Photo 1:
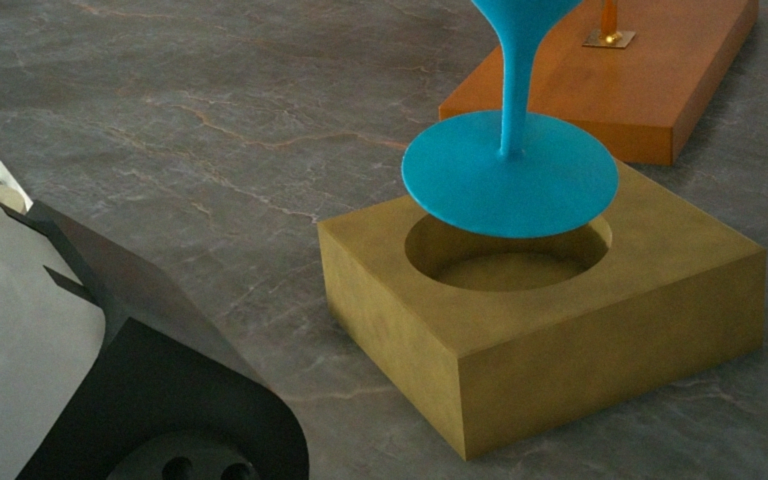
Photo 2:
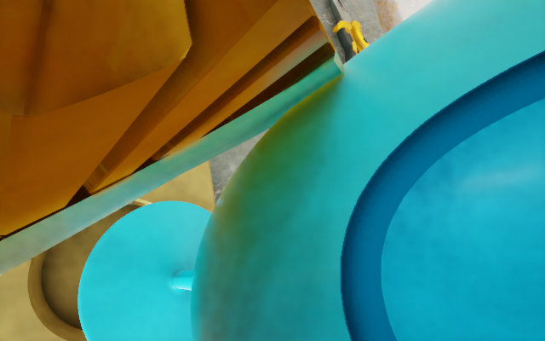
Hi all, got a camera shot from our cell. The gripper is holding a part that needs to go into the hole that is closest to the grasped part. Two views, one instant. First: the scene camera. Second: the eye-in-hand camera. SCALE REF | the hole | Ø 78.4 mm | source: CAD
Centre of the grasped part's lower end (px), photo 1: (509, 172)
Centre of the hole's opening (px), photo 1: (507, 238)
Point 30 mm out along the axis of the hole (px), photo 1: (502, 167)
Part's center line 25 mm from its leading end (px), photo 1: (514, 112)
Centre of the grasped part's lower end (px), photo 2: (173, 279)
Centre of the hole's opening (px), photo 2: (117, 265)
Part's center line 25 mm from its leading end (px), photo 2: (196, 280)
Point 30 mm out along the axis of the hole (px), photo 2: (118, 268)
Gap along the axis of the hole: 39.7 mm
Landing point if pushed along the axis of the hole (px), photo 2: (162, 273)
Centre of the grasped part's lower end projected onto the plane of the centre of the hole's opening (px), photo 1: (515, 270)
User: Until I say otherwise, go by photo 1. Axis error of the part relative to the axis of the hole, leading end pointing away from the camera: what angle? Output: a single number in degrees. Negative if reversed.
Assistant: 9.8
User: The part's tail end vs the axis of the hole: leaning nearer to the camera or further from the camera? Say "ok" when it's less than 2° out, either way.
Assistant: Nearer
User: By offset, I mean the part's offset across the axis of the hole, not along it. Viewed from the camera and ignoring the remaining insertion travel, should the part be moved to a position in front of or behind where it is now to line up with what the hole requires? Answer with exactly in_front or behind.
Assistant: behind
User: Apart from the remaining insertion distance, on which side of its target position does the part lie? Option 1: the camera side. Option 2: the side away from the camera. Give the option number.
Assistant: 1
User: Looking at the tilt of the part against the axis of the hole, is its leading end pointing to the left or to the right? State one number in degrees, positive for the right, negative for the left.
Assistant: -6.4
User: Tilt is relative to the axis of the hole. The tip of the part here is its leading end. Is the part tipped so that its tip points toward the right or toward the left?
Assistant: Its tip points toward the left.
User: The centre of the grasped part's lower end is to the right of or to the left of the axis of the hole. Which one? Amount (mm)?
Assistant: 2.3 mm right
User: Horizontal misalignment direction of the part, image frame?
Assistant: right
